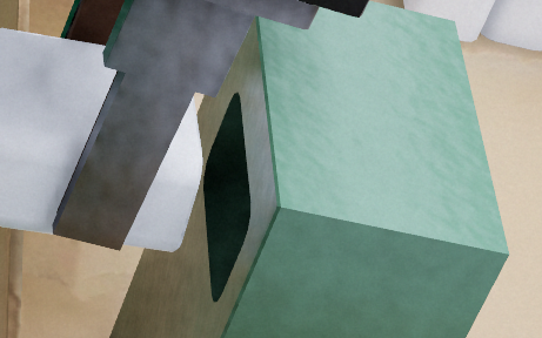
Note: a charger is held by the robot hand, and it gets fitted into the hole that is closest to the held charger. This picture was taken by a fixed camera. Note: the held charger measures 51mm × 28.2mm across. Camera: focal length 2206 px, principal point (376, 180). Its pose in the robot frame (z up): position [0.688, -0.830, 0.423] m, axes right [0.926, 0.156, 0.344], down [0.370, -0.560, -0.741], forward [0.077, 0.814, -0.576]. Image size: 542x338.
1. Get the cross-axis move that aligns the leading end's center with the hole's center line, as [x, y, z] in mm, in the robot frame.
[4.7, -16.1, 3.7]

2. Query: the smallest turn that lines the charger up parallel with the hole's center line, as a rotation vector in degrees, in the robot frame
[-1, 3, -1]

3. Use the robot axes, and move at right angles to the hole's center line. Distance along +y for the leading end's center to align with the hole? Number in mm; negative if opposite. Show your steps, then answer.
Move down in the image ≈ 7.4 mm, along [0.17, -0.59, -0.79]
Move farther from the camera ≈ -15.5 mm, along [-0.22, 0.76, -0.62]
y: 7.4 × -0.59 + -15.5 × 0.76 = -16.1 mm
So: -16.1

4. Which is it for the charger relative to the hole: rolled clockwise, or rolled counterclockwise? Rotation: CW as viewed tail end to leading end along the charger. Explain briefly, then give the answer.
Across its leading end, its midline runs from (169, 201) to (196, 106)
Matched to the hole, that would run from (168, 198) to (197, 109)
So it's rolled about 5° counterclockwise
So: Counterclockwise

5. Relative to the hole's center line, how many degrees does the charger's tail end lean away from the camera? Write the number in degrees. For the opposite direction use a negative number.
1

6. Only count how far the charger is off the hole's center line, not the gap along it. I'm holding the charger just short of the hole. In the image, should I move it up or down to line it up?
down

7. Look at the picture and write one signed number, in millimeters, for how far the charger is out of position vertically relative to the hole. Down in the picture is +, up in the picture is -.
-7.4 mm

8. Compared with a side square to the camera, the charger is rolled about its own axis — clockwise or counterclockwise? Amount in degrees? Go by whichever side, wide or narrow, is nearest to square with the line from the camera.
Clockwise, 33 deg

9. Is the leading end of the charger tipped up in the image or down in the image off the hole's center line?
Up

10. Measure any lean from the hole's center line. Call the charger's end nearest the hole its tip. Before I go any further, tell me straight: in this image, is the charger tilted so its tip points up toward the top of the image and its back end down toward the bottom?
Yes

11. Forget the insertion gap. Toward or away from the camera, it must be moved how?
Toward the camera

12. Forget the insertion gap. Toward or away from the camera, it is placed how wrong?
Too far away from the camera
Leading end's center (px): (182, 154)
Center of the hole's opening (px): (226, 195)
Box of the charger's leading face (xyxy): [163, 61, 203, 251]
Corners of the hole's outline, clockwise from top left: (238, 80), (252, 221), (213, 314), (202, 171)
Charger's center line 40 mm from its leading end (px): (17, 128)
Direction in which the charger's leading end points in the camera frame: [0.95, 0.15, 0.28]
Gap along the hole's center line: 8.8 mm
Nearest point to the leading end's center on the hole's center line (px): (190, 187)
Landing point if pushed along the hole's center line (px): (217, 161)
